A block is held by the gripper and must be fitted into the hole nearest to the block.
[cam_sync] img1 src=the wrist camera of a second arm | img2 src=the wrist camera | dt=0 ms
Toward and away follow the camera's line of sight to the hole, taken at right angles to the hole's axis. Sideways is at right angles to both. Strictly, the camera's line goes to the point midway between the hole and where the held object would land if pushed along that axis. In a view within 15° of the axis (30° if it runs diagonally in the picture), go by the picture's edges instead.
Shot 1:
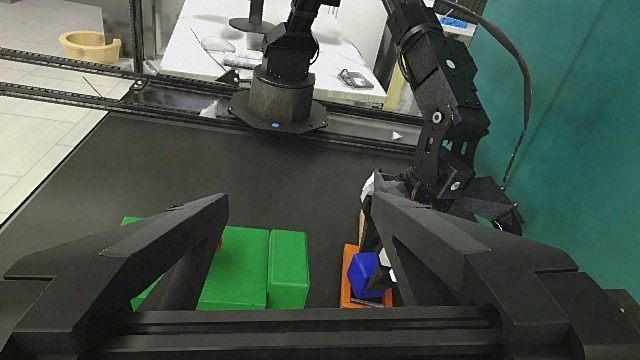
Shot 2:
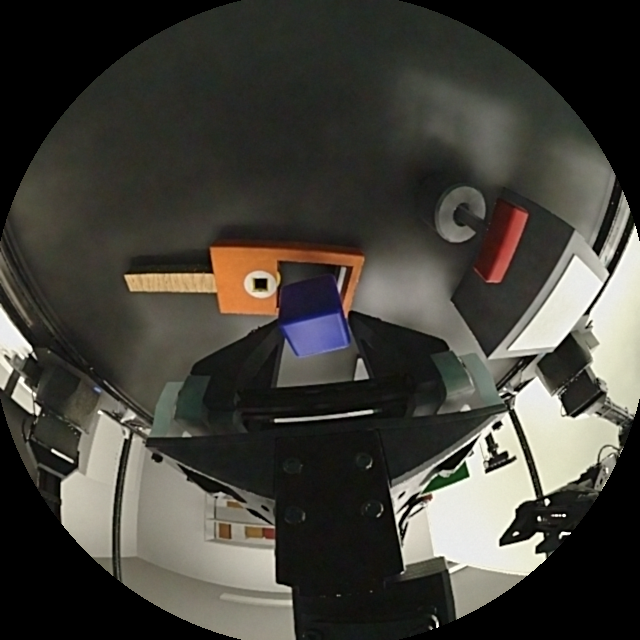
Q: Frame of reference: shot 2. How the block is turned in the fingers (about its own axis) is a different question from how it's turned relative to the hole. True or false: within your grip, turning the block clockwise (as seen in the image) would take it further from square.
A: False
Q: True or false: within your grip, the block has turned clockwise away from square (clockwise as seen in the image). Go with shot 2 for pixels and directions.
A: False
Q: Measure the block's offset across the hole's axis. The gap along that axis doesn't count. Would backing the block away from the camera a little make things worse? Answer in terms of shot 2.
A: Yes
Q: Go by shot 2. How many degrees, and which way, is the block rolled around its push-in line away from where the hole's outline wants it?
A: 22° counterclockwise.
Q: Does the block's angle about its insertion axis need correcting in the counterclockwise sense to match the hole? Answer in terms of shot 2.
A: No.
